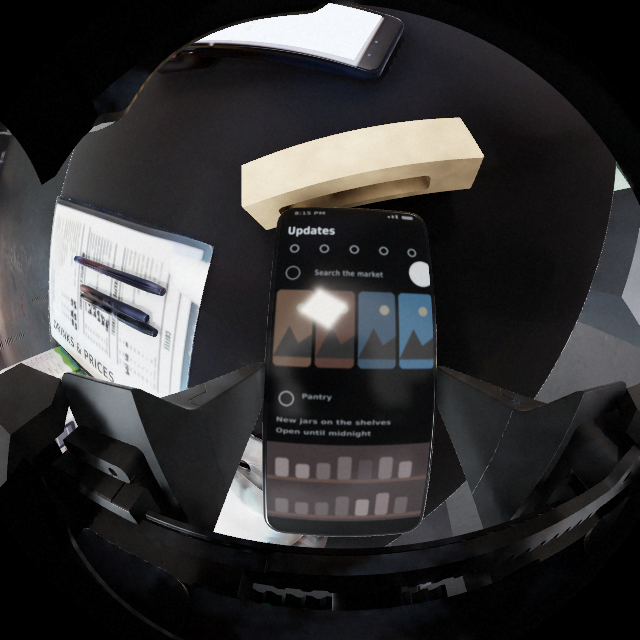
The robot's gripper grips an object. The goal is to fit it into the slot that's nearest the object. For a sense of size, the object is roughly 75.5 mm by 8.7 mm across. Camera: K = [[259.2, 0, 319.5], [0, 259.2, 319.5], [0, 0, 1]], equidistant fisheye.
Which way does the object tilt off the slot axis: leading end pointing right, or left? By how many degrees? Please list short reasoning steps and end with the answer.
Leading end at [352, 210]
50 mm back along its center line: [353, 305]
If it were straight, that would be at [372, 305]
The difference has a component of 18.3 px left
At about 2.22 px/mm, that's 18.3 / 2.22 = 8.2 mm
Its tail end leans asin(8.2 / 50) = 9° that way, so its leading end points right
Answer: right, 9 degrees

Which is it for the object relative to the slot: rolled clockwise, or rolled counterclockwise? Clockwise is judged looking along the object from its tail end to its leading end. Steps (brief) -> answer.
Across its leading end, its midline runs from [287, 210] to [415, 215]
Matched to the slot, that would run from [291, 217] to [417, 207]
So it's rolled about 13° clockwise
Answer: clockwise

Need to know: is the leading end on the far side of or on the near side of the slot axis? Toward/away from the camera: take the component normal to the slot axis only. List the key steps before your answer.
Leading end at [352, 210], slot at [354, 195]
Gap along the axis ≈ 6.2 mm
Pushed straight in, it lands at [350, 201]
Its miss has a component of 4.5 px to the far side
Scale that way ≈ 1.06 px/mm
Offset = 4.5 / 1.06 = 4.2 mm
Answer: far side

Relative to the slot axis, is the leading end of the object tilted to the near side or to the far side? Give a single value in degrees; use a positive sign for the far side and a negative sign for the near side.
4

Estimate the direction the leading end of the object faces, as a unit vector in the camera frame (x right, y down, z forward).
[0.04, -0.98, 0.19]

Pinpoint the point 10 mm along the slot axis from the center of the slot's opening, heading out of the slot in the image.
[359, 211]

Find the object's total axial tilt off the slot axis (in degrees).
10 degrees
